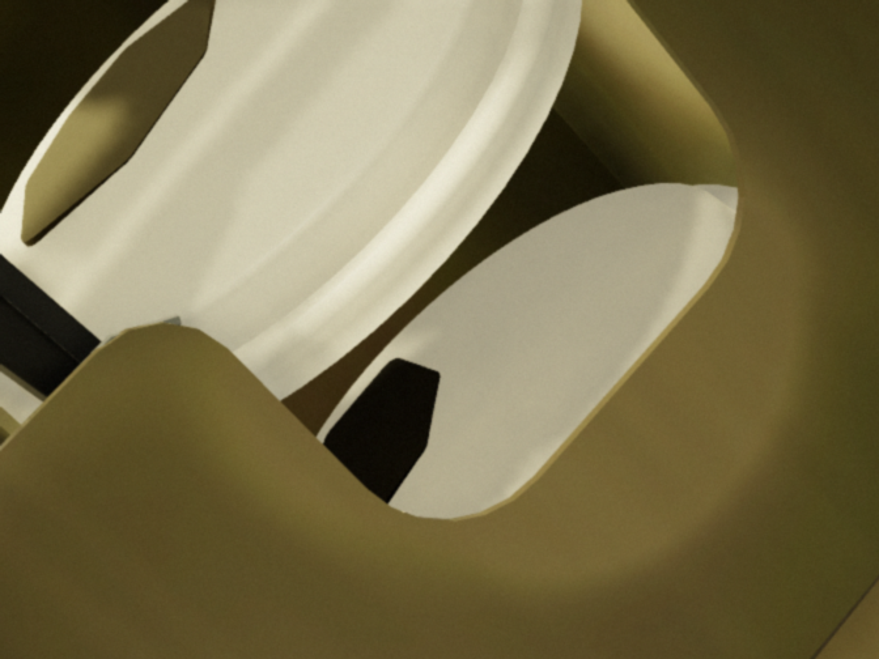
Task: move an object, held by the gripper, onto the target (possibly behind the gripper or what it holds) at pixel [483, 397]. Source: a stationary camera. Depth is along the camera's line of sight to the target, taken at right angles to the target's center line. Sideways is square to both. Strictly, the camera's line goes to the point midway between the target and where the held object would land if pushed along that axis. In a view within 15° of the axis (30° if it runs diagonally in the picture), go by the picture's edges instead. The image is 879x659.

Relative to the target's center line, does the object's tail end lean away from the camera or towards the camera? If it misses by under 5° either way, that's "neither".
Towards
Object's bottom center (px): [277, 170]
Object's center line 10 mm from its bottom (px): [224, 116]
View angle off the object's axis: 64.9°
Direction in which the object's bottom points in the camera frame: [0.57, 0.60, 0.56]
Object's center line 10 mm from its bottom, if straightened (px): [222, 111]
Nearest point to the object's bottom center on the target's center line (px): [274, 172]
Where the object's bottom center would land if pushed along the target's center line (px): [485, 395]
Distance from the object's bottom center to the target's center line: 0 mm
